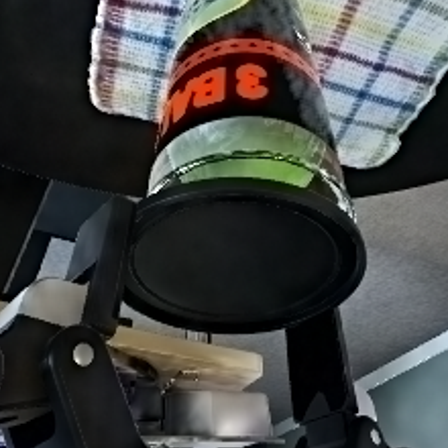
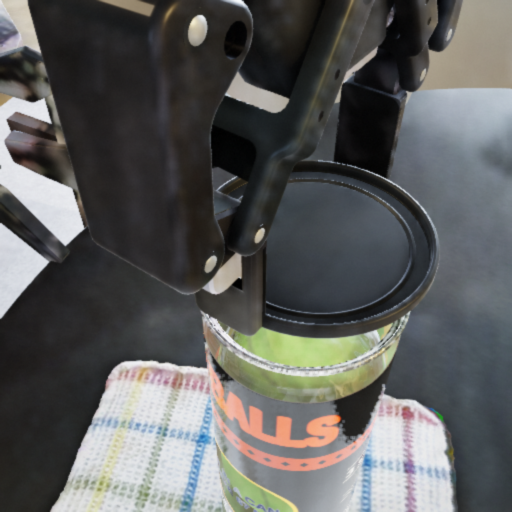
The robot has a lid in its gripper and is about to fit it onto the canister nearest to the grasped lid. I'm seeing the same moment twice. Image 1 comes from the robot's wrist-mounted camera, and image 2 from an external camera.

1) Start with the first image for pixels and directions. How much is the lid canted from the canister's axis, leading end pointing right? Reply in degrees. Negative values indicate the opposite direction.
0
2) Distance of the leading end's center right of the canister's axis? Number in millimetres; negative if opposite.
-4.4
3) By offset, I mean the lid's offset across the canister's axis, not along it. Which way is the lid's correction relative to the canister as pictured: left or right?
Right
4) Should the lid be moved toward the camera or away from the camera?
away from the camera
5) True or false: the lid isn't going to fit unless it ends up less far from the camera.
False
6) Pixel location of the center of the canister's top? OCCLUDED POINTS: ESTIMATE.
(247, 233)
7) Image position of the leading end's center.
(235, 263)
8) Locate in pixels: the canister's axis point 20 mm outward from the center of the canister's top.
(249, 284)
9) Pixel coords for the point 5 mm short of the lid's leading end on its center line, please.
(235, 276)
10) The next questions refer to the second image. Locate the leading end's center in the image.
(313, 242)
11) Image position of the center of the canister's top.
(303, 281)
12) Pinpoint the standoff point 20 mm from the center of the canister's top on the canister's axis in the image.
(307, 239)
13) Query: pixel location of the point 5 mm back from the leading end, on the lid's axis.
(314, 231)
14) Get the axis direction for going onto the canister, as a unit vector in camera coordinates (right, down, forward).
[0.00, 0.71, 0.71]
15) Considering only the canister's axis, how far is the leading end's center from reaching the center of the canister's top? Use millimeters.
14.1 mm
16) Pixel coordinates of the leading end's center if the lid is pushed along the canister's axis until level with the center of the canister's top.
(310, 271)
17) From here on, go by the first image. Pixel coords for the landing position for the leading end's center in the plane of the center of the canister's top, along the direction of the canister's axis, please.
(235, 227)
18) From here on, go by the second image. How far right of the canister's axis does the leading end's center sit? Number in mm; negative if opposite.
2.2
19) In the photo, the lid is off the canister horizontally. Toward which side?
The right side
